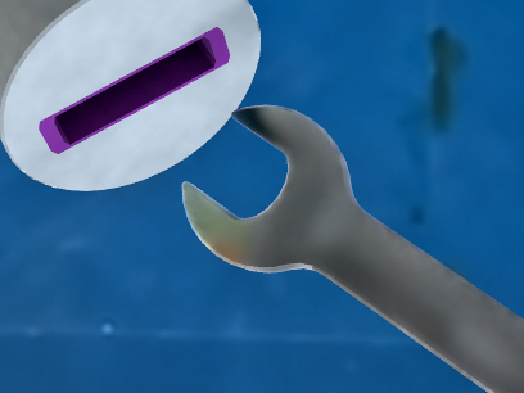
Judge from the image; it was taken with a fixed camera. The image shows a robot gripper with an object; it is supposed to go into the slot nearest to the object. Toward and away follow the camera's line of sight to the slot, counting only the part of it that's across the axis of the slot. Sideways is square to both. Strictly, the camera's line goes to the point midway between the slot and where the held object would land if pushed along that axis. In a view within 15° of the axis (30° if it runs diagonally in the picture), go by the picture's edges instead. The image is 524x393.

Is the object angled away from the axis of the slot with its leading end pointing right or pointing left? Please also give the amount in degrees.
left, 21°

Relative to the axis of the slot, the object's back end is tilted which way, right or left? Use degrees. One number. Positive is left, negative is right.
-21

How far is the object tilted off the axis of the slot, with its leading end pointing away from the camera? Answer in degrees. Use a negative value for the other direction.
-16

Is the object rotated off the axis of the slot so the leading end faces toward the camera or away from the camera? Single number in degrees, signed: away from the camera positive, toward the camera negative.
-16

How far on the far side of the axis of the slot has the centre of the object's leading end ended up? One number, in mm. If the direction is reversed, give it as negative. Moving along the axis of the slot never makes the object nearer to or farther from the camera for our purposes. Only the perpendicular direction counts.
3.3

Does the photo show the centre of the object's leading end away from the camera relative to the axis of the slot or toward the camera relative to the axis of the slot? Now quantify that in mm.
away, 3.3 mm

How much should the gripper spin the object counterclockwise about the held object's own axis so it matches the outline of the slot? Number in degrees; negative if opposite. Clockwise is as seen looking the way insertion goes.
-18

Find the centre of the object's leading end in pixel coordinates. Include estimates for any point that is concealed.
[209, 149]

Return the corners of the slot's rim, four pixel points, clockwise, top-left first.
[51, 118], [207, 34], [217, 65], [66, 146]

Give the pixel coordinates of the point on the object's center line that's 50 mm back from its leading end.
[462, 325]

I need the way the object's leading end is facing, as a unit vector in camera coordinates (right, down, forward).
[-0.74, -0.52, 0.42]

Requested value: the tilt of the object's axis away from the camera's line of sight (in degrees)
72°

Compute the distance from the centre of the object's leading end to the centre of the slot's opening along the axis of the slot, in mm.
17.7 mm

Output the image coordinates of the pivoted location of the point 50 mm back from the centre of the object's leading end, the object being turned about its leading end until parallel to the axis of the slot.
[367, 387]

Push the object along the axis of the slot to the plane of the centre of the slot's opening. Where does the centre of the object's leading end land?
[167, 85]

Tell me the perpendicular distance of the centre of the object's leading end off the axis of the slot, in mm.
6.4 mm
